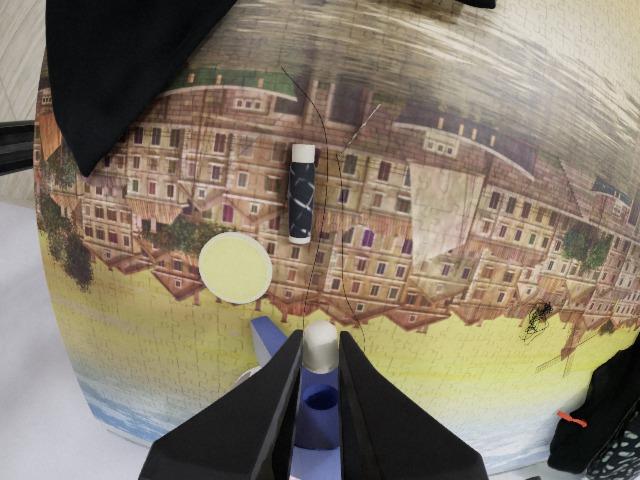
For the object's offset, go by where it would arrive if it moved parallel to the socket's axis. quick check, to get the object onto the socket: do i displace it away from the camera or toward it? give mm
away from the camera, 5.0 mm
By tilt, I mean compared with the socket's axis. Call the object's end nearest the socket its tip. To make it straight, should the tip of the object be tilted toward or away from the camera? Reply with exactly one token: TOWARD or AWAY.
TOWARD
